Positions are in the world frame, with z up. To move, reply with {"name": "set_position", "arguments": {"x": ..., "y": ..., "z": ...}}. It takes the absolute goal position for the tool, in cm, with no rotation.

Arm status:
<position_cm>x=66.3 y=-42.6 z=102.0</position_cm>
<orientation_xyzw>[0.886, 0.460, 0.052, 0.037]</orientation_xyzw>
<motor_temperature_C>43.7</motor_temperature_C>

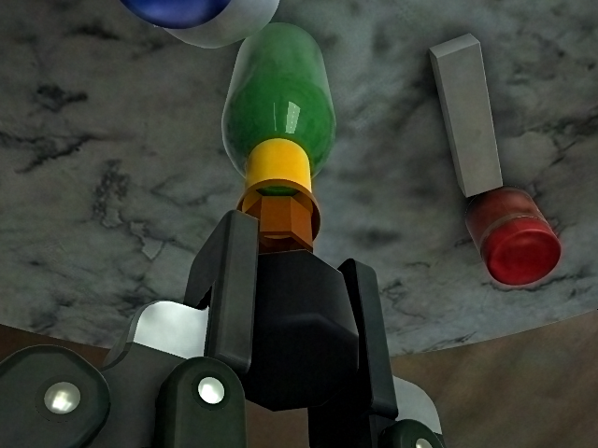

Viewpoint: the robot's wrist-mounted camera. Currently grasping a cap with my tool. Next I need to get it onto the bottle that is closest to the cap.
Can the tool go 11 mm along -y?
{"name": "set_position", "arguments": {"x": 66.3, "y": -43.7, "z": 102.0}}
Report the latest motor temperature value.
43.7 C
